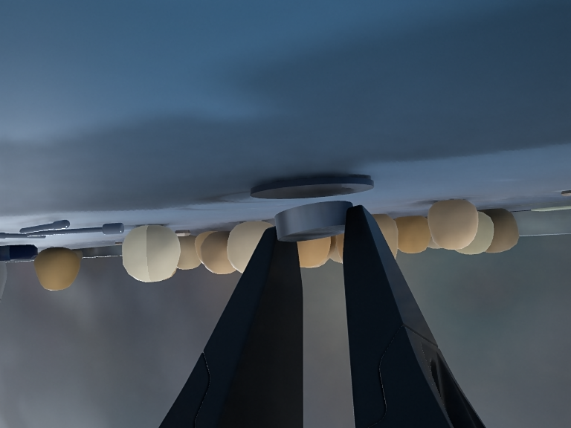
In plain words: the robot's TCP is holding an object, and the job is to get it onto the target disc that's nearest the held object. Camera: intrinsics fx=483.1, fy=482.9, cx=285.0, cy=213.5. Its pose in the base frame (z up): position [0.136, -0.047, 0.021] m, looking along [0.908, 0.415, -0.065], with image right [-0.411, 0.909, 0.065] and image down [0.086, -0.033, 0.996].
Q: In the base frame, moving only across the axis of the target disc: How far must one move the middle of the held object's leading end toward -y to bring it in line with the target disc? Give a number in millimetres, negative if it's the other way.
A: 2

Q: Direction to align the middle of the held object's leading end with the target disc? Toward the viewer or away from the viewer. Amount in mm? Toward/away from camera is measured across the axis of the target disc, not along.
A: Hard to tell from this view: probably between 9 mm toward and 2 mm away. I'd look again from closer, or from another side.

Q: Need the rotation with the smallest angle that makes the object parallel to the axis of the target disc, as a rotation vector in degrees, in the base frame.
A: [2, 9, 0]

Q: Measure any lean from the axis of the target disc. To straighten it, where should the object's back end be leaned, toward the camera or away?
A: It should be leaned away from the camera.

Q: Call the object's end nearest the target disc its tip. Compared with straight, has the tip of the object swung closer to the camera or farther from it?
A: farther

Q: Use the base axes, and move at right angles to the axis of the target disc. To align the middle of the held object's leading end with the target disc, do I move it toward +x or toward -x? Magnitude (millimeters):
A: 4 mm -x

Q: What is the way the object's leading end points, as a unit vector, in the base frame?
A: [0.15, -0.03, -0.99]

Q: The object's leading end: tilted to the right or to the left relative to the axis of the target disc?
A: left

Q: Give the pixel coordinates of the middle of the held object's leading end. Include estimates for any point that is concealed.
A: [313, 211]

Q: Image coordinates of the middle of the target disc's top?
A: [311, 192]

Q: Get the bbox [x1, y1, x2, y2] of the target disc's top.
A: [250, 183, 373, 199]

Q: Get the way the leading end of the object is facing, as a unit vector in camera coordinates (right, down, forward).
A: [-0.16, -0.97, 0.19]

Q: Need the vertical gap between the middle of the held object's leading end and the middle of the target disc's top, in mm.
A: 4

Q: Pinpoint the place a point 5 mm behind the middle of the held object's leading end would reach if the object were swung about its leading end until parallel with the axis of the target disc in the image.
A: [314, 230]

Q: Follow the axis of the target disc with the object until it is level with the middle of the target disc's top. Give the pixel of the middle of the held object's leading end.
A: [312, 194]
